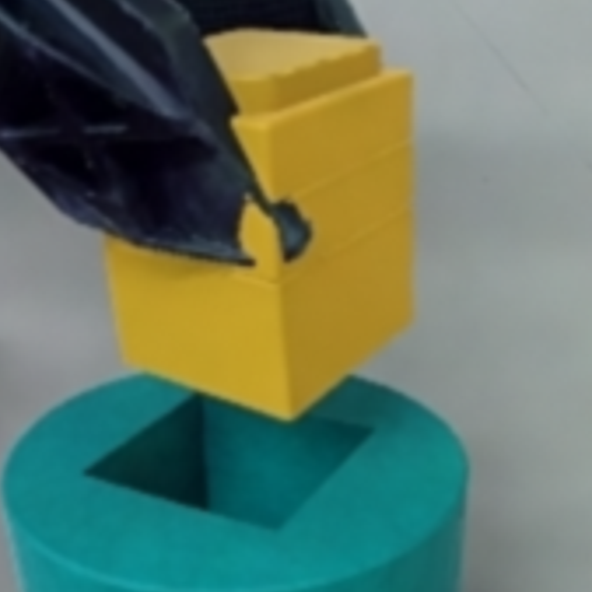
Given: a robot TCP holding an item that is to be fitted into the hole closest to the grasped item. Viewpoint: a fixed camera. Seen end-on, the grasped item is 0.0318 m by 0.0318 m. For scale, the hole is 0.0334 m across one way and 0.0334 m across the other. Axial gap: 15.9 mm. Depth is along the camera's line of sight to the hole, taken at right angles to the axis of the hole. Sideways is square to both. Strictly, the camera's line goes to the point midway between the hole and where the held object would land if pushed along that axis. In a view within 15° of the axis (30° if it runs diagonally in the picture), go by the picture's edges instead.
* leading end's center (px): (269, 340)
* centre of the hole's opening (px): (232, 450)
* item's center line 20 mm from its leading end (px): (258, 213)
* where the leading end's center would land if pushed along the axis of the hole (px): (271, 438)
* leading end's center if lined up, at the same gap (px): (228, 351)
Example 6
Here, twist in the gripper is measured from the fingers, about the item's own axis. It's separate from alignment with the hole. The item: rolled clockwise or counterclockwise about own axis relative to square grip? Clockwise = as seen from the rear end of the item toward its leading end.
clockwise
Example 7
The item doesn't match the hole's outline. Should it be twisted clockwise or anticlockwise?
anticlockwise
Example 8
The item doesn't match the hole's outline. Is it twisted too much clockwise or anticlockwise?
clockwise
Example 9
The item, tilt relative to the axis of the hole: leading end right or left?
right
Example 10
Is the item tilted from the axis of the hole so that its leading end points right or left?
right
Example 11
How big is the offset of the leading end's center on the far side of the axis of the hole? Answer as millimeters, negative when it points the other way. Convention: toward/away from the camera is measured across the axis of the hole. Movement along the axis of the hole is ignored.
4
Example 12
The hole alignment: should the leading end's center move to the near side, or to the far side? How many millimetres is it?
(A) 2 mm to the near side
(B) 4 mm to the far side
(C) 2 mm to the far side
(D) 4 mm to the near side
D
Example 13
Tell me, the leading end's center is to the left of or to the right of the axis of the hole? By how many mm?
6 mm right
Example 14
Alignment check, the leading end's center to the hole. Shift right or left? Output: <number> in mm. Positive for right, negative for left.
-6
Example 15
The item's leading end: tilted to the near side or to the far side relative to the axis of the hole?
far side
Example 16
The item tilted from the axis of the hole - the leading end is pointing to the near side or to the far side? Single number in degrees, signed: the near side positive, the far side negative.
-6.9
